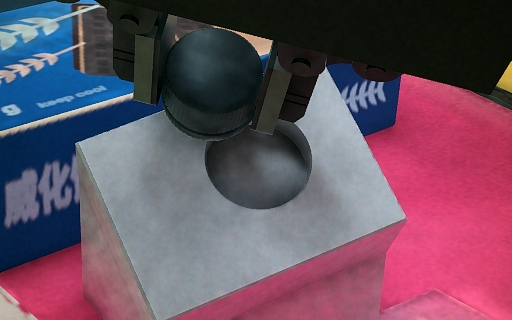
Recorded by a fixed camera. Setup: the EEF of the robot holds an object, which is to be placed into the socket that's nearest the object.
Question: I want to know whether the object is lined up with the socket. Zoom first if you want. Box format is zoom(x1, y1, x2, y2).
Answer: zoom(40, 0, 340, 300)
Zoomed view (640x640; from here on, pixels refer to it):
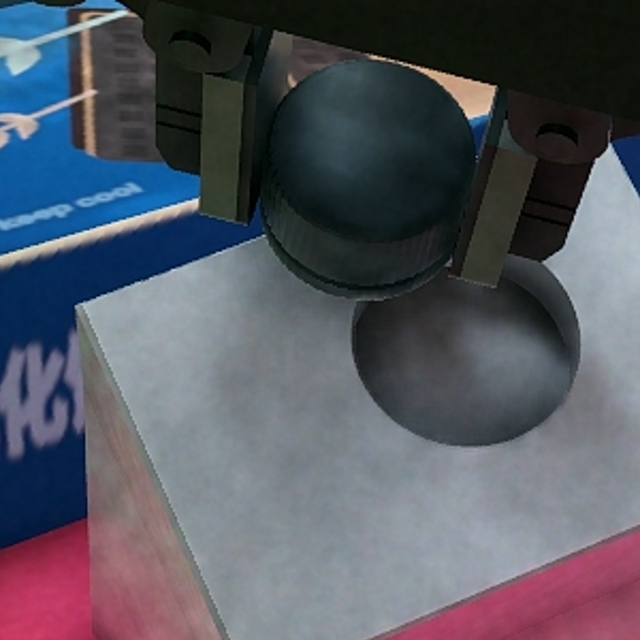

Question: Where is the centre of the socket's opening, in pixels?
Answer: (466, 338)

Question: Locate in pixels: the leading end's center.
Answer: (362, 210)

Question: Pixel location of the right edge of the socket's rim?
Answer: (580, 362)

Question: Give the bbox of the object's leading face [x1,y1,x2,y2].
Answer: [258, 121, 464, 302]

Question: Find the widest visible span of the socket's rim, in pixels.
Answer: 231 px

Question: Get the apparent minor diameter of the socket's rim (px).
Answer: 211 px

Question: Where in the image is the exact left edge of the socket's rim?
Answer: (352, 314)

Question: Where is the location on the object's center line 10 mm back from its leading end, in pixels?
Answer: (368, 174)

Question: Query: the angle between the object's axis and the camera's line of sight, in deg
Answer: 29 deg

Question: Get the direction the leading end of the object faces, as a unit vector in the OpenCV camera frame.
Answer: [-0.12, 0.43, 0.89]

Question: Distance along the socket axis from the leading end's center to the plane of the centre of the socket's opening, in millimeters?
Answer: 10.9 mm

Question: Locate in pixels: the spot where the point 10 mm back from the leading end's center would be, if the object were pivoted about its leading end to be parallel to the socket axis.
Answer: (367, 177)

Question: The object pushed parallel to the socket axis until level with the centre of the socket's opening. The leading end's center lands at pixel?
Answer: (357, 244)

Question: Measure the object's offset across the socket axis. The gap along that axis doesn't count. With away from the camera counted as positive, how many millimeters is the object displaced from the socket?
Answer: 10.7 mm

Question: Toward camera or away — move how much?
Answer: 10.7 mm toward the camera.

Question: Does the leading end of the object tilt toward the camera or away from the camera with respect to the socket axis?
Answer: toward

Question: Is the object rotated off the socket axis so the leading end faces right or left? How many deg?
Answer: left, 1 deg

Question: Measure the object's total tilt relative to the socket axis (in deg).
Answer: 3 deg
